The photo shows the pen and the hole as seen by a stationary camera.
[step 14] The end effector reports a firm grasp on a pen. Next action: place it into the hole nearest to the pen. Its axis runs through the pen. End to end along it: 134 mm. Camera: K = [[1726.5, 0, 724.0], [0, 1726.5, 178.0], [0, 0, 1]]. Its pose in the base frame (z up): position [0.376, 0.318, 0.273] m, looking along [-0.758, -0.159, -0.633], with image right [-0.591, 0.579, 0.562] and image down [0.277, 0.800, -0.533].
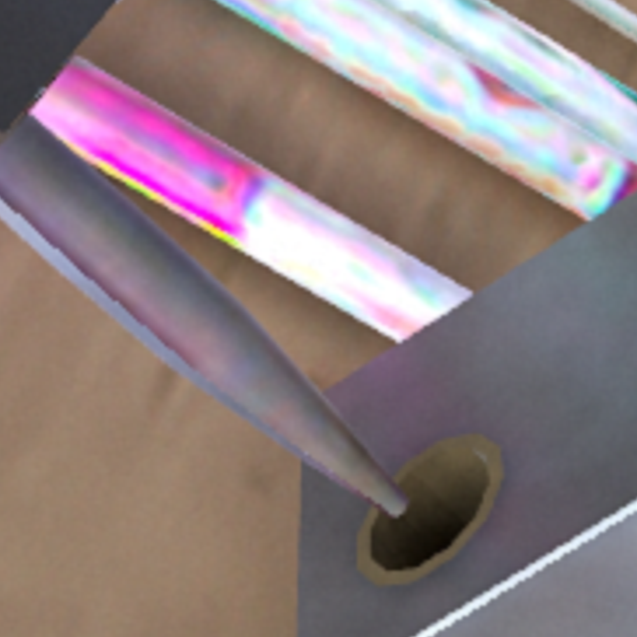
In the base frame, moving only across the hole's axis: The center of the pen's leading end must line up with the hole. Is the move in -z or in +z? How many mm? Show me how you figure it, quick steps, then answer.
Move down in the image ≈ -1.6 mm, along [0.78, 0.22, -0.59]
Move away from the camera ≈ -2.0 mm, along [-0.36, -0.62, -0.70]
z: -1.6 × -0.59 + -2.0 × -0.7 = 2.3 mm
Answer: +z, 2.3 mm
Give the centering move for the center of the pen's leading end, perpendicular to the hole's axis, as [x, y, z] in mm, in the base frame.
[-0.5, 0.9, 2.3]
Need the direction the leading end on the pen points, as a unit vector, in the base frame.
[-0.53, 0.76, -0.39]
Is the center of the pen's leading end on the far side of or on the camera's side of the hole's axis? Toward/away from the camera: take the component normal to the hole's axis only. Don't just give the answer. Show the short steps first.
Leading end at (398, 507), hole at (428, 507)
Gap along the axis ≈ 0.8 mm
Pushed straight in, it lands at (405, 513)
Its miss has a component of 13.5 px away from the camera
Scale that way ≈ 6.83 px/mm
Offset = 13.5 / 6.83 = 2.0 mm
Answer: far side
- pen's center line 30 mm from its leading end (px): (131, 266)
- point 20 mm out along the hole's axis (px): (262, 350)
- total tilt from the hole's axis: 1°
